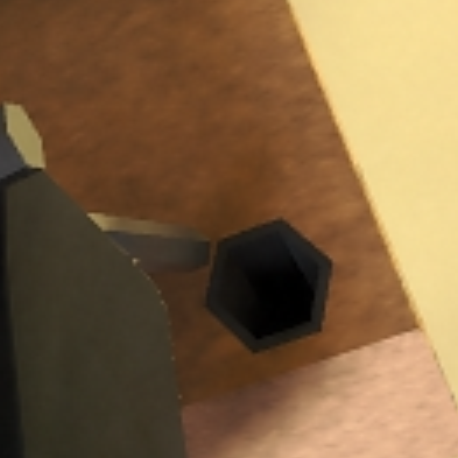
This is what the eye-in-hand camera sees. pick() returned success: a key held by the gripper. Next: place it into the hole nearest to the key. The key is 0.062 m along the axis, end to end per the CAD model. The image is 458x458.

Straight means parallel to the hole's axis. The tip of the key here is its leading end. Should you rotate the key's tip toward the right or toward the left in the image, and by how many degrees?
Toward the left, 6°
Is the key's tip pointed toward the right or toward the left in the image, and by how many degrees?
Toward the right, 6°
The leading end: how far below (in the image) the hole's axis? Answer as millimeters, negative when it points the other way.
-4.0
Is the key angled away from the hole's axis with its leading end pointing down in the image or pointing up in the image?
Up
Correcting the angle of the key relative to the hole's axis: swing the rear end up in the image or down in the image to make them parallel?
Up
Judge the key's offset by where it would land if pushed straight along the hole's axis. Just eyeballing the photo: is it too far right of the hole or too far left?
It's too far left.
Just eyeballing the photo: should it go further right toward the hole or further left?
It should go further right.
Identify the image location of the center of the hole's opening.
(268, 284)
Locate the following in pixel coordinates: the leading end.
(190, 250)
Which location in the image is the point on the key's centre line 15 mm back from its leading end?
(133, 245)
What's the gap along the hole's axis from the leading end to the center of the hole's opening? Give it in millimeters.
1.6 mm
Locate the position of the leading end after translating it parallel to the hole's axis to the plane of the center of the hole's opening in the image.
(195, 257)
